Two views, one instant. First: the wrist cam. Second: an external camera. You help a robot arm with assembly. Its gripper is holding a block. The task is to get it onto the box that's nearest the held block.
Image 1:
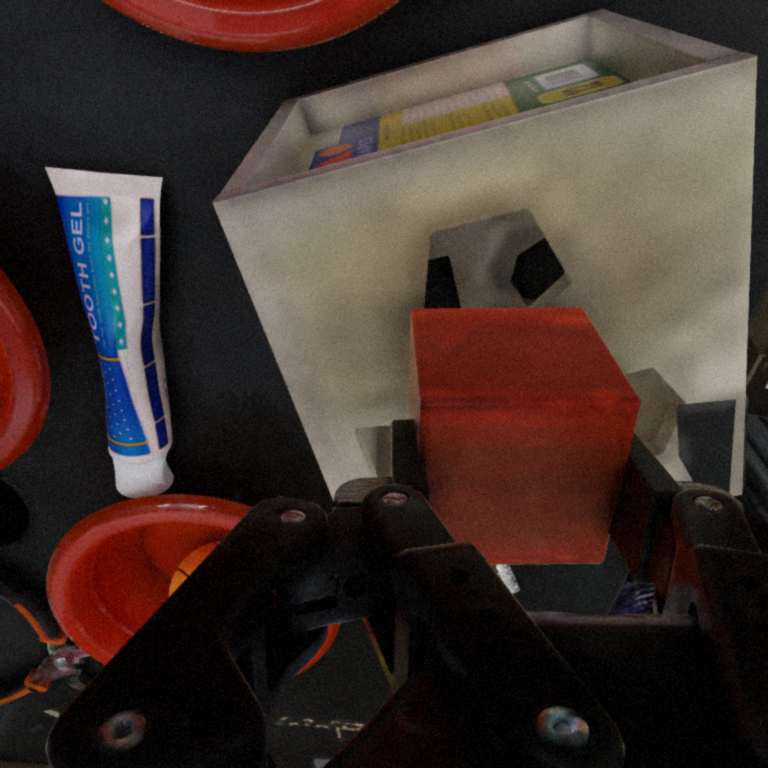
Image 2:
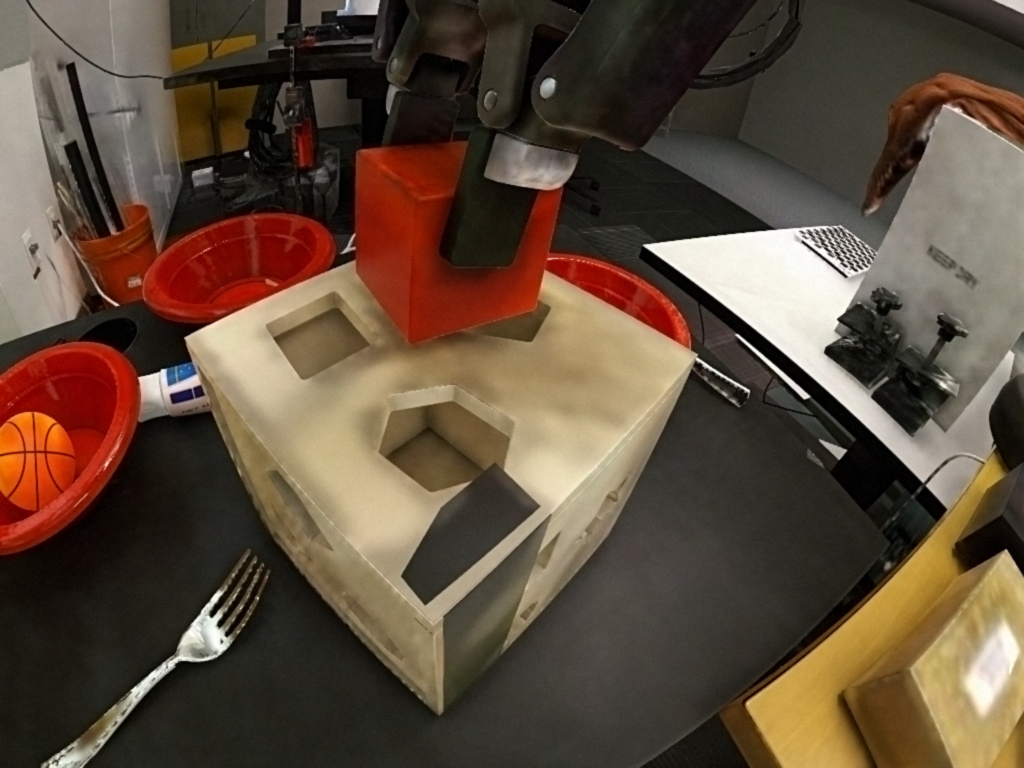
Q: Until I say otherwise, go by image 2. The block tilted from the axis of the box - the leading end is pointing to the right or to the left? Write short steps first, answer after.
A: Leading end at [442, 290]
30 mm back along its center line: [450, 211]
If it were straight, that would be at [447, 210]
The difference has a component of 3.4 px to the right
At about 3.2 px/mm, that's 3.4 / 3.2 = 1.1 mm
Its tail end leans asin(1.1 / 30) = 2° that way, so its leading end points to the left
Answer: Left
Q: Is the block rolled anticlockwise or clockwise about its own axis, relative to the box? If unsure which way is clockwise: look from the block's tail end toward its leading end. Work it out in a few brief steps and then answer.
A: Across its leading end, its midline runs from [379, 306] to [499, 277]
Matched to the box, that would run from [388, 315] to [489, 270]
So it's rolled about 15° clockwise
Answer: Clockwise
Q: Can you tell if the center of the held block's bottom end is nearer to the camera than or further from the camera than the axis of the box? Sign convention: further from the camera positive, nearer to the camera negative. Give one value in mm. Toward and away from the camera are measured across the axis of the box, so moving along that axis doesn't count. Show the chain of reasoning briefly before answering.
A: Image 2: leading end at [442, 290], box at [443, 341]
Image 1: leading end at [490, 383], box at [513, 369]
Let g be the gap along the axis, d the offset away from image 2's camera, and s the offset to the right in image 2
s ≈ -0.9 mm
In image 2 it looks 17.6 mm out along the axis: 0.78 g + 0.62 d = 17.6
In image 1 it looks 2.1 mm out along the axis: 0.55 g - 0.64 d - 0.54 s = 2.1
Solving: g = 14.6 mm, d = 10.0 mm
Answer: 10.0
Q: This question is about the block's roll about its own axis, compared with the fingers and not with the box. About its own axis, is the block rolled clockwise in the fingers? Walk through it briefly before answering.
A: Across its leading end, its midline runs from [379, 306] to [499, 277]
Square in the fingers, that would run from [378, 305] to [500, 278]
So it's rolled about 2° anticlockwise
Answer: No
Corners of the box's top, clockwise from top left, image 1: [209, 204], [761, 55], [744, 494], [358, 564]
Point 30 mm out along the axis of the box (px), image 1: [530, 428]
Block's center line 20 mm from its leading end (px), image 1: [501, 424]
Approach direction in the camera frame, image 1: [0.00, -0.55, 0.84]
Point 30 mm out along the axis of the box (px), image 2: [447, 266]
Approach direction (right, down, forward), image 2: [-0.12, 0.73, 0.68]
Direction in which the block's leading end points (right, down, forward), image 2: [-0.16, 0.73, 0.67]
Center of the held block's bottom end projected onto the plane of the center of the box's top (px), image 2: [441, 324]
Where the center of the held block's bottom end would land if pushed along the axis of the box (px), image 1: [484, 357]
